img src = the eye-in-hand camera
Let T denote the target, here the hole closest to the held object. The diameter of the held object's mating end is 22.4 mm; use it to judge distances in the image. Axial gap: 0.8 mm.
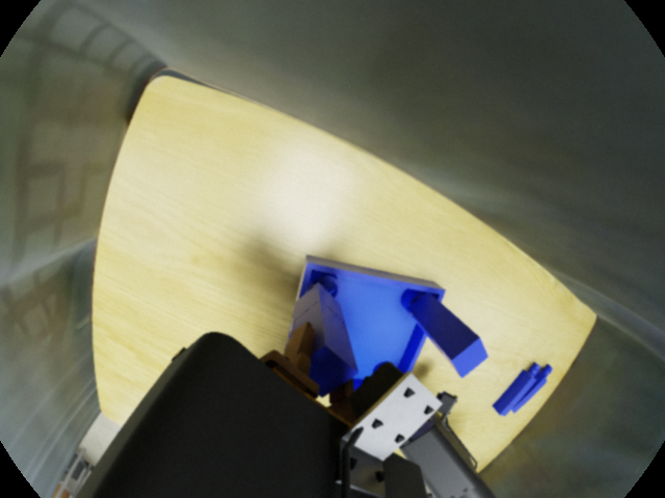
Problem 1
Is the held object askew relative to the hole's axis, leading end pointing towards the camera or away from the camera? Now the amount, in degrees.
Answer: 0°
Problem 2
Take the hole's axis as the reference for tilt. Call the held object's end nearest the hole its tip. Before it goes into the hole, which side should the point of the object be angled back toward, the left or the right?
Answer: It should be angled back toward the left.
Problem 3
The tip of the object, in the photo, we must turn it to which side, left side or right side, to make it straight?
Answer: left
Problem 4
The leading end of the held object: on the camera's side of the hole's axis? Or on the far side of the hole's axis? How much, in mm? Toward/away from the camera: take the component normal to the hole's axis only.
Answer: 0 mm
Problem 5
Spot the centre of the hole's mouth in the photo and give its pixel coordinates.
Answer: (325,290)
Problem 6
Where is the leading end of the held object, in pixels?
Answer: (316,293)
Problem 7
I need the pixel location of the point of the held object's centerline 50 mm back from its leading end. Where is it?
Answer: (318,316)
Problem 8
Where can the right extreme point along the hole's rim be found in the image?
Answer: (337,287)
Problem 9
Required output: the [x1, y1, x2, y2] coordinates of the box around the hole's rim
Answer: [313, 278, 338, 301]
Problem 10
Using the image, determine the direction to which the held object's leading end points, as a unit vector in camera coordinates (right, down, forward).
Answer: [-0.09, -0.23, 0.97]
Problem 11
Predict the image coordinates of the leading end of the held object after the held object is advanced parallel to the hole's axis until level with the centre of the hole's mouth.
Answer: (316,292)
